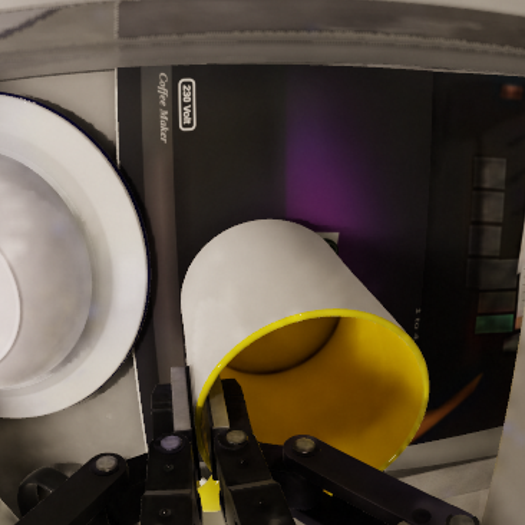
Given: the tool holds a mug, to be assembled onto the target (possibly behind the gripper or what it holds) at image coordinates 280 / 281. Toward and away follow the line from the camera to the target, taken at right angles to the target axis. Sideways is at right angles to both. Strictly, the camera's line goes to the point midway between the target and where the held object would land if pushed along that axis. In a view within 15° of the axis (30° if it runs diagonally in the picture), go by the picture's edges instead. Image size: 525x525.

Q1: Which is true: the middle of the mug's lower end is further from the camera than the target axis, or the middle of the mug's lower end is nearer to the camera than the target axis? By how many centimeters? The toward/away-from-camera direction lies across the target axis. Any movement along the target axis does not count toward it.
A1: Further, 0.1 cm

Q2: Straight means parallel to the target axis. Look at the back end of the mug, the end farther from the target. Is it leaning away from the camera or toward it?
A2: Away

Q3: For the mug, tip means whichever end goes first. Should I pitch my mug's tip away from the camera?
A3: Yes.

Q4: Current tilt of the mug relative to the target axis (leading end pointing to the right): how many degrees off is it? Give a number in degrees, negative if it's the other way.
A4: -0.5

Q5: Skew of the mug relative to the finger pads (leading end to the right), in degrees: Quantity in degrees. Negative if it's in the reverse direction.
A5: -1.0

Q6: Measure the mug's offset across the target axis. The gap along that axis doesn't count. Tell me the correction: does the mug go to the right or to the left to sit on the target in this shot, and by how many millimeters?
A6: To the right, 11 millimeters

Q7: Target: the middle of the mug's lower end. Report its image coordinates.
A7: [264, 297]

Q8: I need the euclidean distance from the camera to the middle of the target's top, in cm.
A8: 26.8 cm

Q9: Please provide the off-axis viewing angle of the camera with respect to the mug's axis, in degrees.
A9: 27.4°

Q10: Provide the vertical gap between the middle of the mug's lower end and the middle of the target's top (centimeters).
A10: 0.6 cm

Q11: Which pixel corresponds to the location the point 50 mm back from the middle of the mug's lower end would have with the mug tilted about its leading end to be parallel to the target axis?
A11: [281, 340]

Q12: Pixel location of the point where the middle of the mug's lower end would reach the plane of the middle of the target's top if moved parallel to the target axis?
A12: [262, 293]

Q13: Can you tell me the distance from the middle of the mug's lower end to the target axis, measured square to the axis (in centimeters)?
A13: 1.1 cm
